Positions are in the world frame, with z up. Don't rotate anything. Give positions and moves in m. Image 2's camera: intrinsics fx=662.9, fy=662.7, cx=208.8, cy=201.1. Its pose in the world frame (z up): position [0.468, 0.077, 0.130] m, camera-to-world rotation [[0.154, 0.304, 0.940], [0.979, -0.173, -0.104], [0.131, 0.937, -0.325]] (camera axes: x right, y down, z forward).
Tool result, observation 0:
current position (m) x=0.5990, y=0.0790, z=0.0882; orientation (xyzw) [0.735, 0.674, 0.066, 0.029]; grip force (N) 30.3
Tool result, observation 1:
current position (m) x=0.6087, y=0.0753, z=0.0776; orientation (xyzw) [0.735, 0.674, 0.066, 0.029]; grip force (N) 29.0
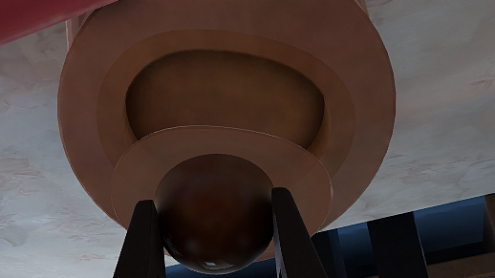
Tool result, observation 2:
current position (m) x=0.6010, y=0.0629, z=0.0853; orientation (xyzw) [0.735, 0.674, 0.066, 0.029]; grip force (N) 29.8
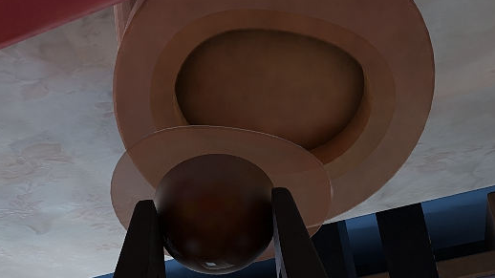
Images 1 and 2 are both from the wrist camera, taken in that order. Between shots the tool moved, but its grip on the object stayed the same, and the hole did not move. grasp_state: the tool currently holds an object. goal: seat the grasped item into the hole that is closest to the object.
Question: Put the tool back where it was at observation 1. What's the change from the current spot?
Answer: x=0.0077, y=0.0124, z=-0.0077
